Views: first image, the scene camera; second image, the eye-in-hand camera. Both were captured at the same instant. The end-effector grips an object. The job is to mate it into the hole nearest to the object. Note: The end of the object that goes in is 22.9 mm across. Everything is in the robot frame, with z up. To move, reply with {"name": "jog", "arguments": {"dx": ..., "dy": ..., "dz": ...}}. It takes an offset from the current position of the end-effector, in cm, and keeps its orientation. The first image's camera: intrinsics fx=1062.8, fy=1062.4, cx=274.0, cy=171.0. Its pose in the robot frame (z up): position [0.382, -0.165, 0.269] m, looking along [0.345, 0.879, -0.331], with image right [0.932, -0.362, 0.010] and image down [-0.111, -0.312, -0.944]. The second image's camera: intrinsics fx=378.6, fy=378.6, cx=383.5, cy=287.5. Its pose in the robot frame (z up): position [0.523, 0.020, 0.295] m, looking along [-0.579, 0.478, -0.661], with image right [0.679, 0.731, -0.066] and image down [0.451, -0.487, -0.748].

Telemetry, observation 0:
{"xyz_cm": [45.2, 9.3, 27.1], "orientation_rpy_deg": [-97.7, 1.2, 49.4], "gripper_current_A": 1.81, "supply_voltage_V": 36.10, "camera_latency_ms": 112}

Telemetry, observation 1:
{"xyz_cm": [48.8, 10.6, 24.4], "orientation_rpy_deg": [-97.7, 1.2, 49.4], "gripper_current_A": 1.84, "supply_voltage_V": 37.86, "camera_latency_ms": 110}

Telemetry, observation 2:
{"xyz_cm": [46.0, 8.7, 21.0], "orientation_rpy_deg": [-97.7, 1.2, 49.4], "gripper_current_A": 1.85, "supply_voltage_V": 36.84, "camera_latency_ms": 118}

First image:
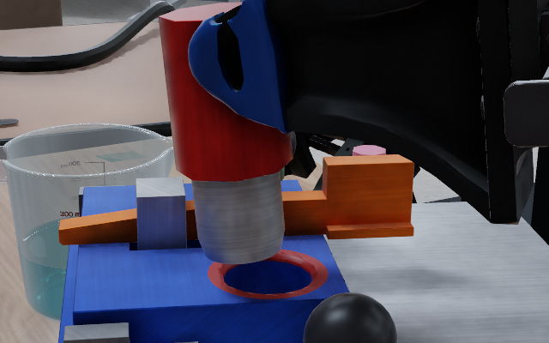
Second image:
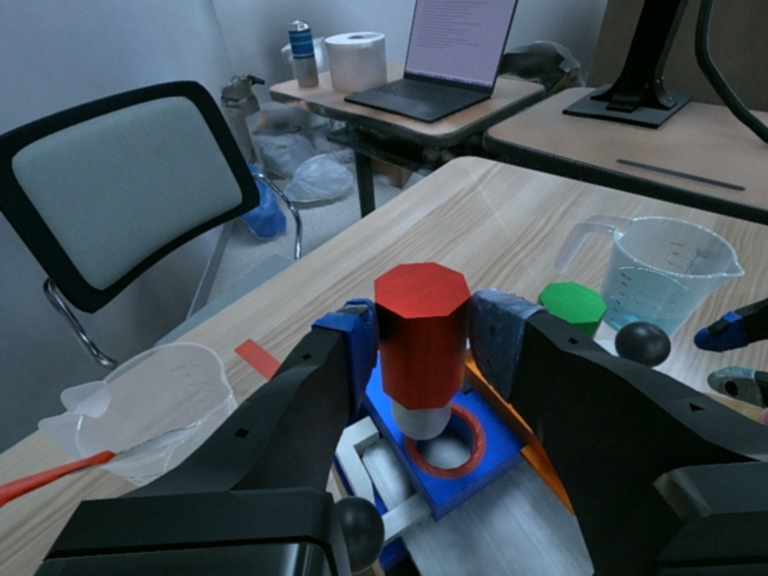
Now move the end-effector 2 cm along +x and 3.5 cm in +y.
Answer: {"name": "jog", "arguments": {"dx": 2.0, "dy": 3.5, "dz": 0.0}}
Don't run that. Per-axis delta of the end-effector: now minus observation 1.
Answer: [-2.8, -1.9, -3.4]
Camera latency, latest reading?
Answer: 118 ms
